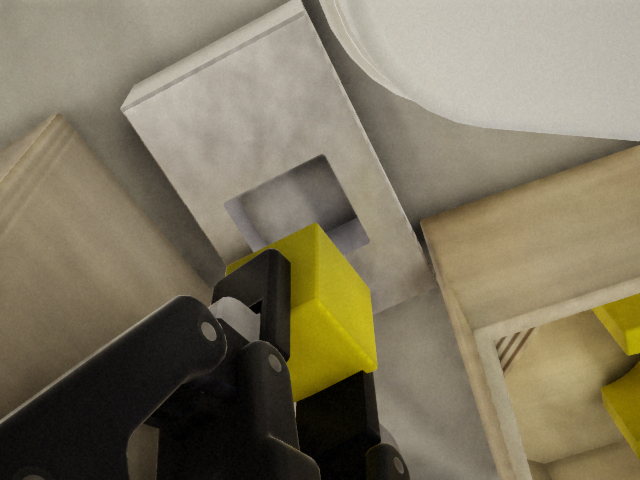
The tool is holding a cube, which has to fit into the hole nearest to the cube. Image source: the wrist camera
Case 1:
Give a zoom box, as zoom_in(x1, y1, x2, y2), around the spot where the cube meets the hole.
zoom_in(150, 30, 500, 380)
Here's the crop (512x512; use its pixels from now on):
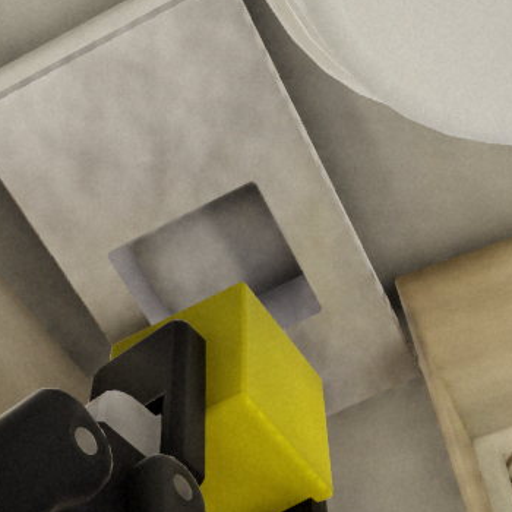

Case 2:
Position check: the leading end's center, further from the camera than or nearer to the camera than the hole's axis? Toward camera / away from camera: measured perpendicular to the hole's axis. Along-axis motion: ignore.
Further

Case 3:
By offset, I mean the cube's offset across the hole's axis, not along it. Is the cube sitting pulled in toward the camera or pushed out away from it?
Pushed out away from the camera, 13.4 mm.

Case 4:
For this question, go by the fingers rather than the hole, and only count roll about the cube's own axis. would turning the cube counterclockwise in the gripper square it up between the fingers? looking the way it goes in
yes

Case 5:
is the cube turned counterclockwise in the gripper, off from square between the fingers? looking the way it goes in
no

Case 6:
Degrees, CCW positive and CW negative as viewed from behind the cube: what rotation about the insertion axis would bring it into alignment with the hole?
-6°

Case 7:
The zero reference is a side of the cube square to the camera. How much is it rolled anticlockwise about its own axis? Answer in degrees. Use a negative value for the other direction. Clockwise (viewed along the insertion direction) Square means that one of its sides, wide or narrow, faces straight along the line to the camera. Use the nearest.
34

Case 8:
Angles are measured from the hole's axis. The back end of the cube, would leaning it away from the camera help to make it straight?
No

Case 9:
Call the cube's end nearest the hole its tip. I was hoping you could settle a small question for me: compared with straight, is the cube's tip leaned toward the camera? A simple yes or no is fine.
Yes

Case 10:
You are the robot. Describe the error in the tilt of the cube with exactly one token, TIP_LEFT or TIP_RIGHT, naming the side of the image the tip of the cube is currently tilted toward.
TIP_RIGHT
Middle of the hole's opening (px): (217, 282)
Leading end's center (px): (218, 361)
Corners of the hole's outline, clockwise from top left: (105, 253), (253, 179), (323, 310), (184, 376)
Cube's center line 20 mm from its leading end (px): (217, 437)
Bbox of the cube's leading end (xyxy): [109, 277, 323, 434]
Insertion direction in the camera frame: [-0.08, -0.48, 0.88]
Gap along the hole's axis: 7.4 mm
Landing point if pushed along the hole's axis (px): (216, 342)
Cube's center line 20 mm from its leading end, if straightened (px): (224, 420)
